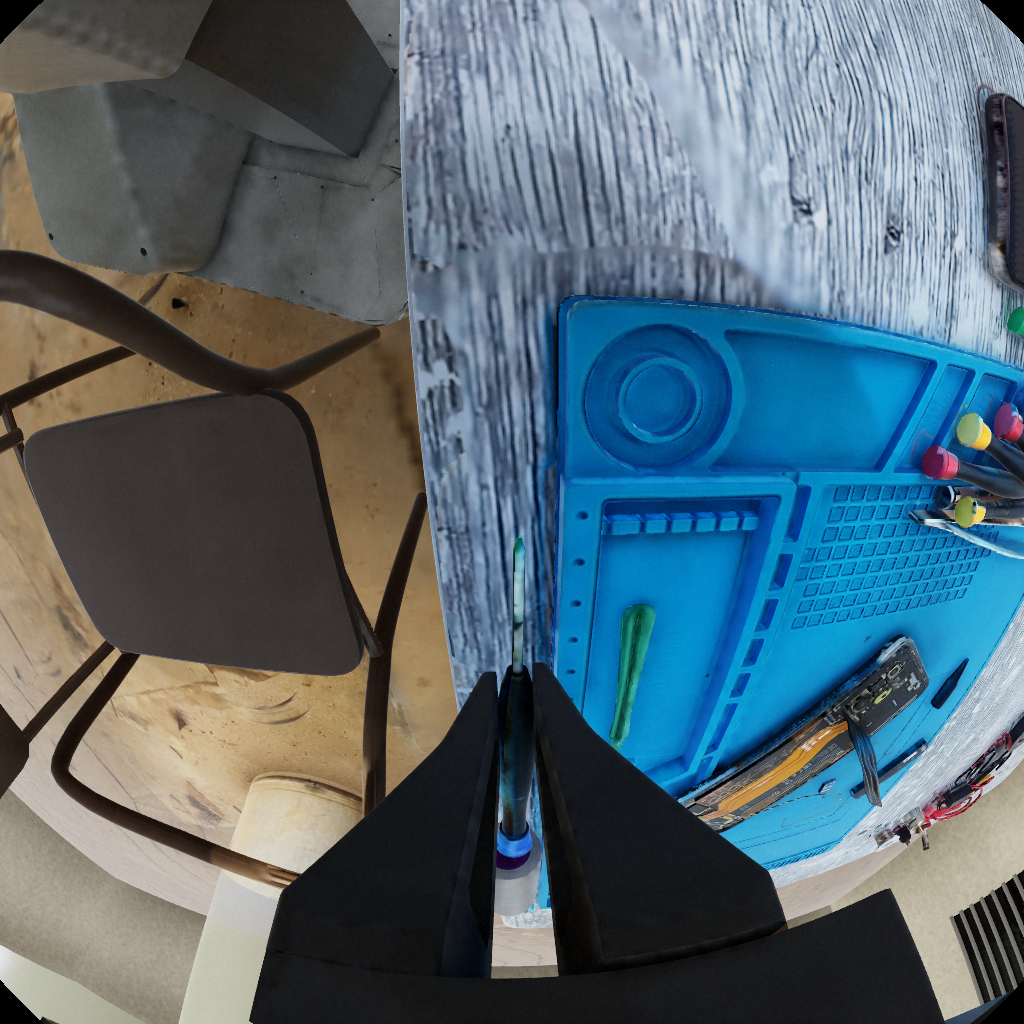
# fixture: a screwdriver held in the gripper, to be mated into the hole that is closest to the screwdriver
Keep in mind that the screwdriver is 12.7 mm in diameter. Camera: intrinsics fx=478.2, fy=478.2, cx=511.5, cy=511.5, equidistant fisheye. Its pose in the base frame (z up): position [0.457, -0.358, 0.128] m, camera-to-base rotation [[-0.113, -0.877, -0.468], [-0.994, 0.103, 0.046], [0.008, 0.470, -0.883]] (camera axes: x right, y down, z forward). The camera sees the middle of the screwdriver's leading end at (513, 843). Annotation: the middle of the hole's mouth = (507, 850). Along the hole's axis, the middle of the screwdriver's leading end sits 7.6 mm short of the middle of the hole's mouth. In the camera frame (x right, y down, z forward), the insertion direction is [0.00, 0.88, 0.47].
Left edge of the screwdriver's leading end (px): (495, 843)
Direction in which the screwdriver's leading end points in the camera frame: [-0.01, 0.92, 0.39]
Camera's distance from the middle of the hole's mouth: 18.5 cm
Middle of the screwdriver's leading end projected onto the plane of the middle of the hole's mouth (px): (513, 850)
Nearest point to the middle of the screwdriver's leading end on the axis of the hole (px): (507, 842)

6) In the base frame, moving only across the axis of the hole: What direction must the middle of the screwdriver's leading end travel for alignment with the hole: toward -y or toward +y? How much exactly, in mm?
+y, 2 mm

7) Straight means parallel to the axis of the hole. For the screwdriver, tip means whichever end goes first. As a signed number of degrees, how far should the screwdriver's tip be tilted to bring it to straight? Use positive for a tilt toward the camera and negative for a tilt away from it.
-5°

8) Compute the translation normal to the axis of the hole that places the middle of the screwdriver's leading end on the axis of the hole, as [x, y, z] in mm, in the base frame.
[0.2, 2.1, -0.2]

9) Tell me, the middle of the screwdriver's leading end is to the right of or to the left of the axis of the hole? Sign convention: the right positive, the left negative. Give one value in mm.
2

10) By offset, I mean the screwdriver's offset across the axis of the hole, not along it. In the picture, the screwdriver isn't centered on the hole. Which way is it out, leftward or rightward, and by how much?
Rightward, 2 mm

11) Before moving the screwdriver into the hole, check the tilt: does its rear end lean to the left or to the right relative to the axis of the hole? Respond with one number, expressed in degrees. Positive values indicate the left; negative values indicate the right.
0
